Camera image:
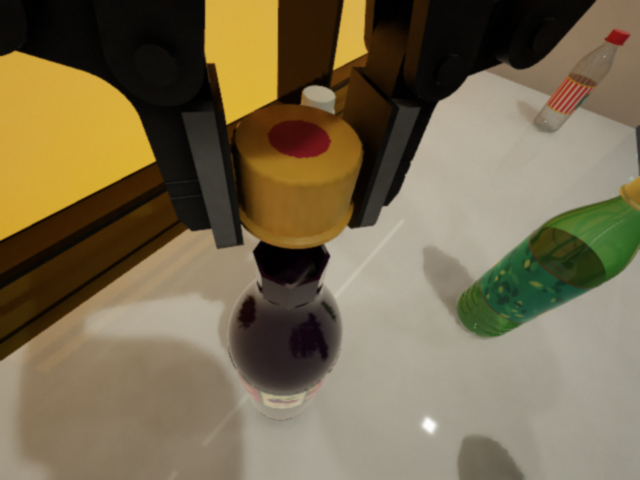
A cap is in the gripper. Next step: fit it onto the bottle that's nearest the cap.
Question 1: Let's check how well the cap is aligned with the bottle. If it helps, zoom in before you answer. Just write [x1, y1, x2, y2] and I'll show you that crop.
[100, 100, 360, 360]
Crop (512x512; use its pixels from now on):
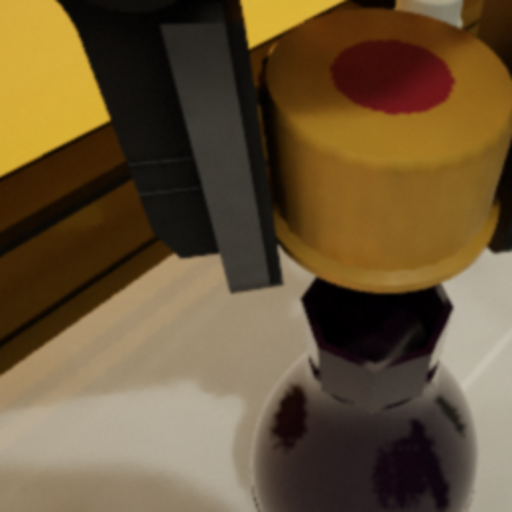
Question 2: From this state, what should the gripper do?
Move the cap 2.4 mm toward the camera. Then guide it straight on.
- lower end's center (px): [383, 197]
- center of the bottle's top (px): [378, 302]
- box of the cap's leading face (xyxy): [263, 121, 496, 293]
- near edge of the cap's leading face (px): [374, 292]
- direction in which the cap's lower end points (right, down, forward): [-0.13, 0.59, 0.80]
